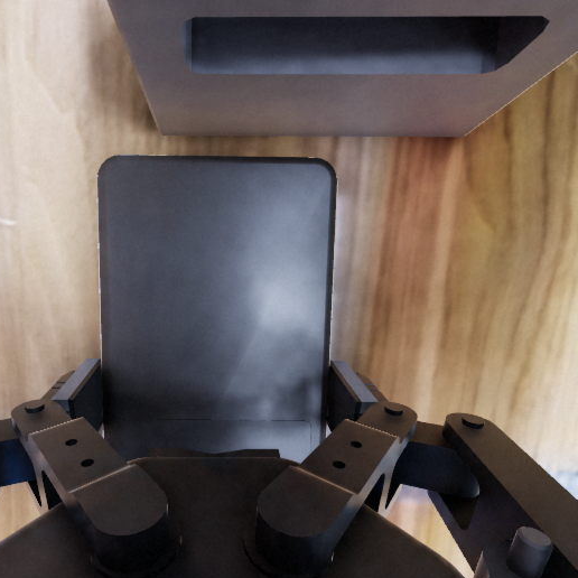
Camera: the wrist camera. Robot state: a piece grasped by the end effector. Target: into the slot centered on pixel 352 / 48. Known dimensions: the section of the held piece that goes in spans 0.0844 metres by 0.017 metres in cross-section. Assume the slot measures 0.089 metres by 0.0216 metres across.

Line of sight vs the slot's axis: 59°
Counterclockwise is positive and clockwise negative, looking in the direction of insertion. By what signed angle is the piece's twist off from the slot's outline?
-2°
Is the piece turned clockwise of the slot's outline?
Yes.
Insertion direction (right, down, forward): [0.02, -0.99, -0.12]
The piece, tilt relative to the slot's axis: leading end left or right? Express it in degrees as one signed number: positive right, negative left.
0
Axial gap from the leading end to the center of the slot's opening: 16 mm
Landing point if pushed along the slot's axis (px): (218, 114)
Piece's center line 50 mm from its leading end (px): (216, 302)
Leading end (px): (217, 161)
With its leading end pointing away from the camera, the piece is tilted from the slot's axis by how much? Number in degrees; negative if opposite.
+1
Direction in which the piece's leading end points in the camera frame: [0.01, -0.99, -0.11]
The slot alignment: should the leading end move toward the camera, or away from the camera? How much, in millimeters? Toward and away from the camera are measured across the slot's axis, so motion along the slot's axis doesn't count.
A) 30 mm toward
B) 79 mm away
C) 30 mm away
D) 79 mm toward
A
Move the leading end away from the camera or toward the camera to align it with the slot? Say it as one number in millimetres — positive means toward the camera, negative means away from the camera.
+30
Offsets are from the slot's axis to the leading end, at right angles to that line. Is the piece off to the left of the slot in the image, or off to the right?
It's off to the left.
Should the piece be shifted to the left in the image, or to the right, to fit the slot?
It should be shifted to the right.
